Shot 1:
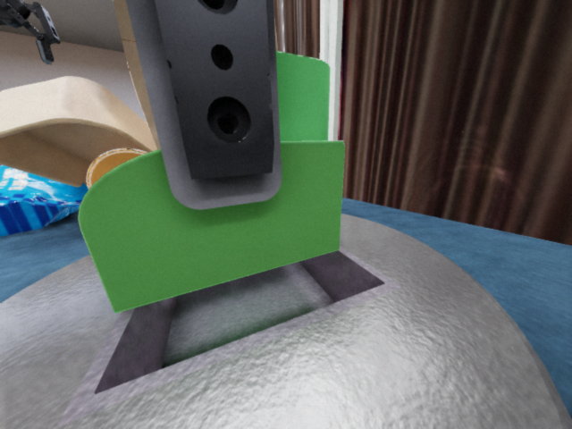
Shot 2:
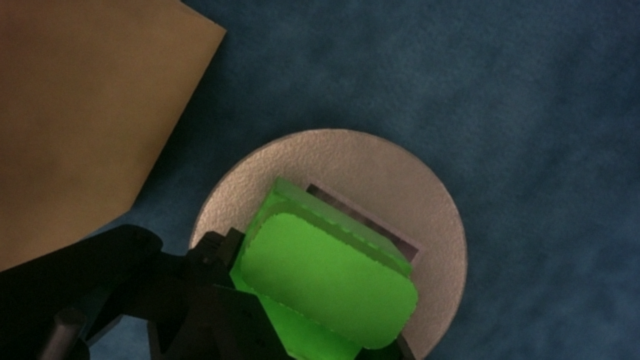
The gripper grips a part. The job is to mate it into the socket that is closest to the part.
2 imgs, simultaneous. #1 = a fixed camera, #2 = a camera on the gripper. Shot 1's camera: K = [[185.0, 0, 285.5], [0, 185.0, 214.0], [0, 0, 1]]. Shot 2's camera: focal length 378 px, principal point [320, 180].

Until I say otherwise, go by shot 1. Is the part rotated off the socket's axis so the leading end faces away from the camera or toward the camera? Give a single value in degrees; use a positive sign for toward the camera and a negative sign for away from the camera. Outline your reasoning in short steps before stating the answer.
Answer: Leading end at [234, 235]
10 mm back along its center line: [231, 213]
If it were straight, that would be at [231, 213]
The difference has a component of 0.1 px toward the camera
At about 0.65 px/mm, that's 0.1 / 0.65 = 0.2 mm
Its tail end leans asin(0.2 / 10) = 1° that way, so its leading end points away from the camera
=> -1
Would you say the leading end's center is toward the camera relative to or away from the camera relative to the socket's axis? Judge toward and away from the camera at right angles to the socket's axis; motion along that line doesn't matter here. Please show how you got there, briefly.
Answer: Shot 1: leading end at [234, 235], socket at [249, 256]
Shot 2: leading end at [301, 263], socket at [331, 271]
Let g be the gap along the axis, d the offset away from shot 1's camera, and s the offset to the right in shot 1
s ≈ -4.8 mm
In shot 1 it looks 10.0 mm out along the axis: 0.87 g + 0.49 d + 0.02 s = 10.0
In shot 2 it looks -6.7 mm out along the axis: 0.38 g - 0.74 d - 0.56 s = -6.7
Solving: g = 3.5 mm, d = 14.5 mm
=> away
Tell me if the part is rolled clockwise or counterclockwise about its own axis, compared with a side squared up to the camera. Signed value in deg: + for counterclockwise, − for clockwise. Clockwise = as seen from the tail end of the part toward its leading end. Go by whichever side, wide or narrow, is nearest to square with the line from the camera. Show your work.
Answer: Across its leading end, its midline runs from [148, 252] to [298, 222]
Square to the camera, that would run from [151, 248] to [301, 225]
So it's rolled about 6° counterclockwise
=> 6
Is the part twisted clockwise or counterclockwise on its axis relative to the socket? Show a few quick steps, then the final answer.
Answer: Across its leading end, its midline runs from [148, 252] to [298, 222]
Matched to the socket, that would run from [149, 251] to [299, 223]
So it's rolled about 2° counterclockwise
=> counterclockwise
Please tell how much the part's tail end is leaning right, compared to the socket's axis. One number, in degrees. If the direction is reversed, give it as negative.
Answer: 0
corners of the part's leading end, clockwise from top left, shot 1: [163, 225], [276, 208], [340, 250], [114, 315]
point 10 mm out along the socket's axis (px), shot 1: [246, 232]
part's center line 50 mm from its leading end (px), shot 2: [306, 316]
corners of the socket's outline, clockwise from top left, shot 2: [310, 182], [419, 249], [349, 352], [241, 292]
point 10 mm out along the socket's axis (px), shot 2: [333, 279]
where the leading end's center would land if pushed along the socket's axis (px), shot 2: [301, 261]
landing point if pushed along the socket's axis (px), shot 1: [235, 242]
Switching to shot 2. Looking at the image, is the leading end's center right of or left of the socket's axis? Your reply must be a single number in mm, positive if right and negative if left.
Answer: -13.4
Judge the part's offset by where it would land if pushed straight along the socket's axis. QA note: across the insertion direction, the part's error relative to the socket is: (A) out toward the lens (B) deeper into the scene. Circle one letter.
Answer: A
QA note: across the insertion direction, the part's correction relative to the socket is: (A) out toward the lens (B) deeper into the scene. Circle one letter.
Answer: B
